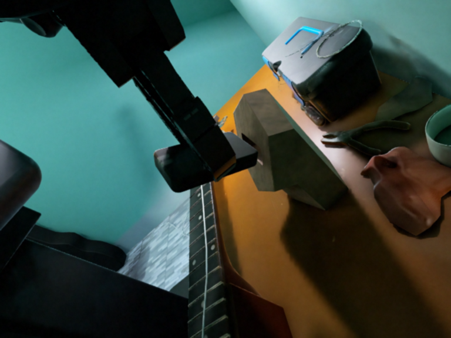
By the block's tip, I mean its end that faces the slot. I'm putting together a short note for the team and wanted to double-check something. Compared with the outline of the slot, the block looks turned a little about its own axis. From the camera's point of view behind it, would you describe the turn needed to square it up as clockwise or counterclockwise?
Counterclockwise

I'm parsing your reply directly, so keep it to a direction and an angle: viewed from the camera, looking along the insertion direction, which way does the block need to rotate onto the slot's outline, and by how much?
counterclockwise 13°

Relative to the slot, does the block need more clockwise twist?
No.

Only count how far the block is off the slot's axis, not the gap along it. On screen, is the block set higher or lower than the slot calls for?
higher

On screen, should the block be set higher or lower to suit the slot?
lower

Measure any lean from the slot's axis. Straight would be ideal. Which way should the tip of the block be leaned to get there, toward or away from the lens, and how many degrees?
Toward the lens, 18°

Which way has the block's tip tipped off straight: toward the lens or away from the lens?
Away from the lens, by 18°.
